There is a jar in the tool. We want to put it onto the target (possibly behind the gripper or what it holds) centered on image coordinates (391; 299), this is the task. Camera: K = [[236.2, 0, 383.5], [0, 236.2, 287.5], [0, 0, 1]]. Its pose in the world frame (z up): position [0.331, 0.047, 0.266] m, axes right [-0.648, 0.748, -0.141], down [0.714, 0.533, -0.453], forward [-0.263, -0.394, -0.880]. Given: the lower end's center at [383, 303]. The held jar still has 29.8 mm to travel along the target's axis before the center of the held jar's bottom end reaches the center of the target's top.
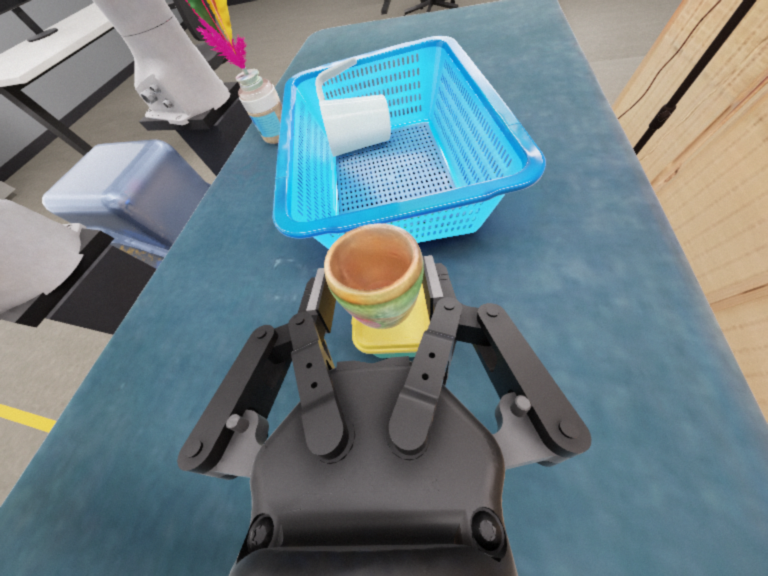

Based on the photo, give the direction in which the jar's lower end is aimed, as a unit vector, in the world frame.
[0.11, 0.10, -0.99]
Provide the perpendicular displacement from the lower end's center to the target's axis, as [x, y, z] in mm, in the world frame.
[-14.5, -8.6, 0.0]
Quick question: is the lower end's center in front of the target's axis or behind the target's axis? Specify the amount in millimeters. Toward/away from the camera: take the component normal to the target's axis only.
In front, 15.2 mm
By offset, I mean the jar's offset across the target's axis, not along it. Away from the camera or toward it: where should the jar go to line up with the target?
Away from it
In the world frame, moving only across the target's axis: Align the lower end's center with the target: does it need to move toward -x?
Yes
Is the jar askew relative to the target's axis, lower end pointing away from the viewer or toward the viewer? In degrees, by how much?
Toward, 8°
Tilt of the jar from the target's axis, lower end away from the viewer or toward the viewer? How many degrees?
Toward, 8°
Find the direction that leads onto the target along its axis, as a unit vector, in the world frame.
[0.00, 0.00, -1.00]
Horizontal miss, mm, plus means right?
-7.2 mm
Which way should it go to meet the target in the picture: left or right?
Right
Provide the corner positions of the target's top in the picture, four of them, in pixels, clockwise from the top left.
[357, 262], [425, 257], [434, 344], [353, 347]
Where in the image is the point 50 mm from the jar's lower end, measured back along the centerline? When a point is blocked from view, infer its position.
[371, 258]
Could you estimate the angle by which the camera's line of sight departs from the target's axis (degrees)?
25°
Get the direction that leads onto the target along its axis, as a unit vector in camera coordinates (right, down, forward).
[0.14, 0.45, 0.88]
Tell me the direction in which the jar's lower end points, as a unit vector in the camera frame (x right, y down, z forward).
[0.14, 0.58, 0.80]
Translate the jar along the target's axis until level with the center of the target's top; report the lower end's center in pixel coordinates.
[388, 316]
